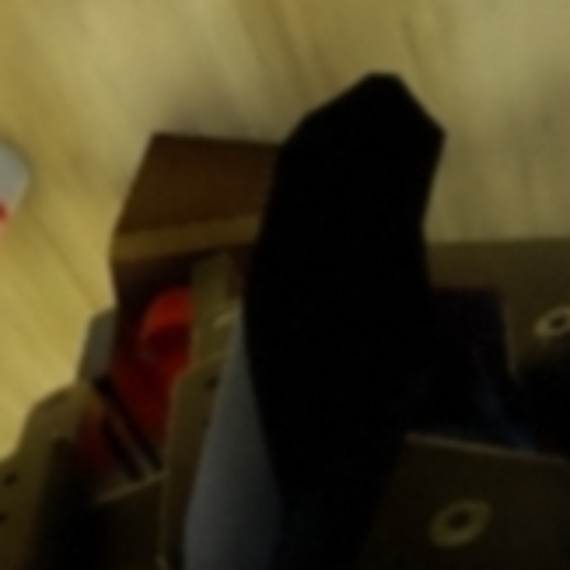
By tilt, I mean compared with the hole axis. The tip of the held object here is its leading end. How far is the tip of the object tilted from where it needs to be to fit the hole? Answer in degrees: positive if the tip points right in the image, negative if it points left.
+3°
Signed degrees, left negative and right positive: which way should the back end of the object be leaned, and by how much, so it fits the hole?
+3°
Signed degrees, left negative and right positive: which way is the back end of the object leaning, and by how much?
-3°
